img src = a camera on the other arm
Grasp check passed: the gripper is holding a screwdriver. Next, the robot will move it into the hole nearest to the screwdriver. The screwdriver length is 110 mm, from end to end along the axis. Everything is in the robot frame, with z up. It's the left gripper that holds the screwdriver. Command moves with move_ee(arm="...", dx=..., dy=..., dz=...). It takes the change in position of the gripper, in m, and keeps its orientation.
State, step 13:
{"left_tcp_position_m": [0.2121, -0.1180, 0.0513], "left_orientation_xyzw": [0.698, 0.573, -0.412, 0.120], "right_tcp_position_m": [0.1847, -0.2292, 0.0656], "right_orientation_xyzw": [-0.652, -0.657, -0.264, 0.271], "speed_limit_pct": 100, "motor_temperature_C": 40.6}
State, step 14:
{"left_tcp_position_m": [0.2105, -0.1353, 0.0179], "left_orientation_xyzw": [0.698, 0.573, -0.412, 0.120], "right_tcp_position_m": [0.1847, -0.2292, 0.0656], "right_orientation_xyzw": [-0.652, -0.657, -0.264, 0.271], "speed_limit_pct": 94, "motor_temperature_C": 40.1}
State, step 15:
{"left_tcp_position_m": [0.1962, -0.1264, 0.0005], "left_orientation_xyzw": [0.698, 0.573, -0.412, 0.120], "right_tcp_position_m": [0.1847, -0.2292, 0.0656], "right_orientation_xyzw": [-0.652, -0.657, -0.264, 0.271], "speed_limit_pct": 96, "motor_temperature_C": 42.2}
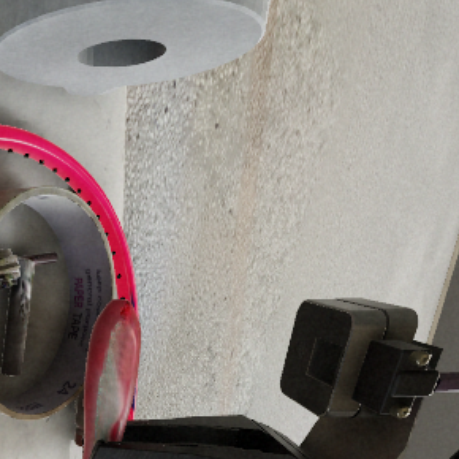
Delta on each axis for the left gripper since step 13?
[-0.0159, -0.0084, -0.0508]
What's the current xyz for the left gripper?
[0.1962, -0.1264, 0.0005]
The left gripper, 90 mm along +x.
move_ee(arm="left", dx=0.0900, dy=0.0000, dz=0.0000)
